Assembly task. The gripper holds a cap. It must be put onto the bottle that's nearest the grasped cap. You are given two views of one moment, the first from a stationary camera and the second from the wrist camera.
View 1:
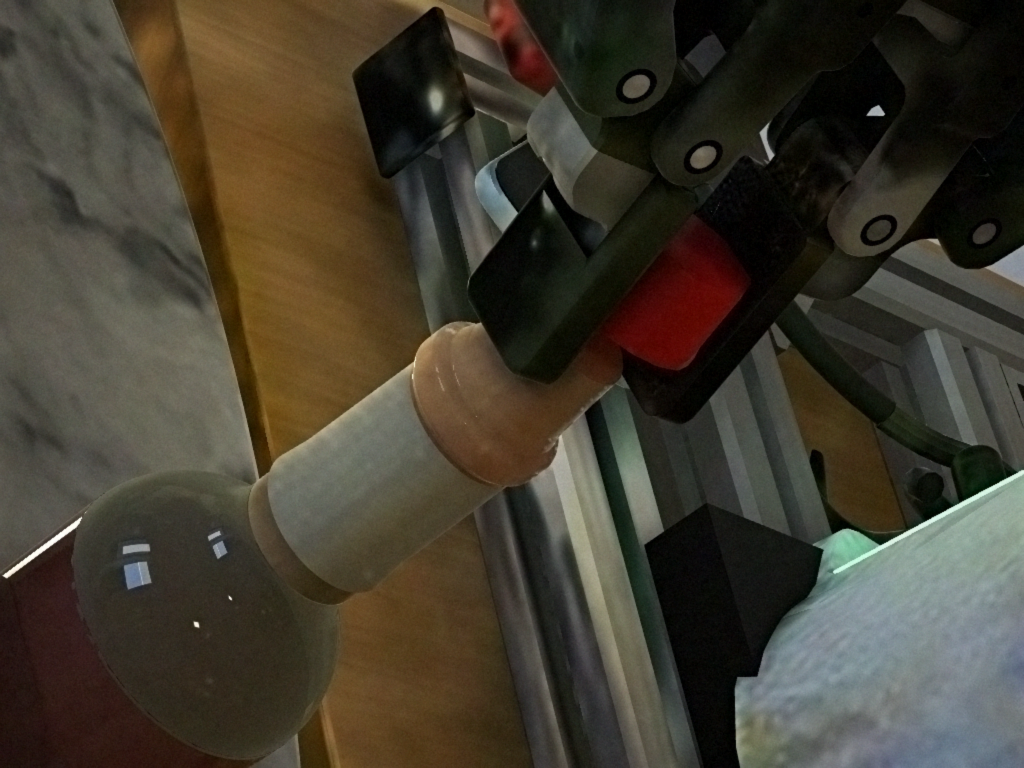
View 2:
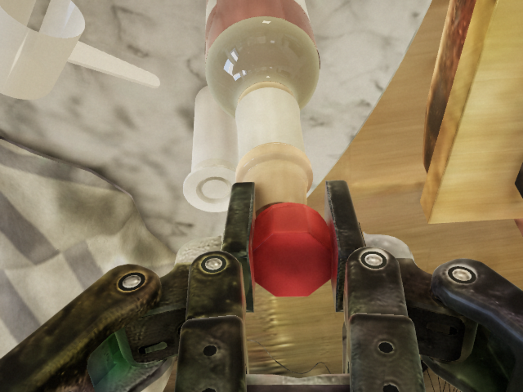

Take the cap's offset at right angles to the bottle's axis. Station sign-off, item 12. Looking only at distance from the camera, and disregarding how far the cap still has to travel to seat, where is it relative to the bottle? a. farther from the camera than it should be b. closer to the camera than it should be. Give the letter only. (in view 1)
a
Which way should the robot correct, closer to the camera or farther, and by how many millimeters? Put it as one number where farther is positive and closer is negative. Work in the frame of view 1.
-2 mm
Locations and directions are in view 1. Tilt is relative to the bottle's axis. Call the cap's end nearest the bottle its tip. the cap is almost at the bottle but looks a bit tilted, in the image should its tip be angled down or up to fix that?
its tip should be angled up.
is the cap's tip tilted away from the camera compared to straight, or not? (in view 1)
no
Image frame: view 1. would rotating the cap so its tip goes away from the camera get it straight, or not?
yes
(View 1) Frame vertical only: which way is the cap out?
Toward the bottom
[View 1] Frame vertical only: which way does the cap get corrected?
Toward the top
